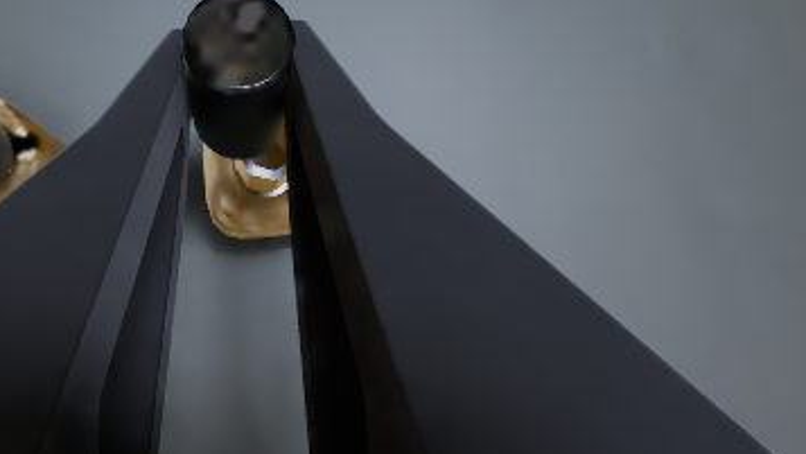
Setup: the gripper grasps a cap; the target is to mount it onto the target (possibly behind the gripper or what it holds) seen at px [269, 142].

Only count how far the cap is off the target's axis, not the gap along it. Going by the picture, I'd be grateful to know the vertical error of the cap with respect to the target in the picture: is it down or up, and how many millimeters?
Up, 4.0 mm
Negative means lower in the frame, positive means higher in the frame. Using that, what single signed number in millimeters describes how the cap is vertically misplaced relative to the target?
+4.0 mm
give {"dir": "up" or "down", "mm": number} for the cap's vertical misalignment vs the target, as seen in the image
{"dir": "up", "mm": 4.0}
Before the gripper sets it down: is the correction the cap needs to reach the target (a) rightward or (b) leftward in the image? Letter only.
a
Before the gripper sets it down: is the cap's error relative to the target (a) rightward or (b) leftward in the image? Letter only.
b
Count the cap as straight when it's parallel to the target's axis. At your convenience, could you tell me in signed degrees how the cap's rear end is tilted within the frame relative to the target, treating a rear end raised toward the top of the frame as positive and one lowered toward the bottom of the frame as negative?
+9°
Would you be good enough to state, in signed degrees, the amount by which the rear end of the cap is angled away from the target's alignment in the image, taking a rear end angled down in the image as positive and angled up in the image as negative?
-9°
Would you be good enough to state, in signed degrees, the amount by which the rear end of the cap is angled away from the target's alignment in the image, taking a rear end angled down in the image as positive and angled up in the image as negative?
-9°
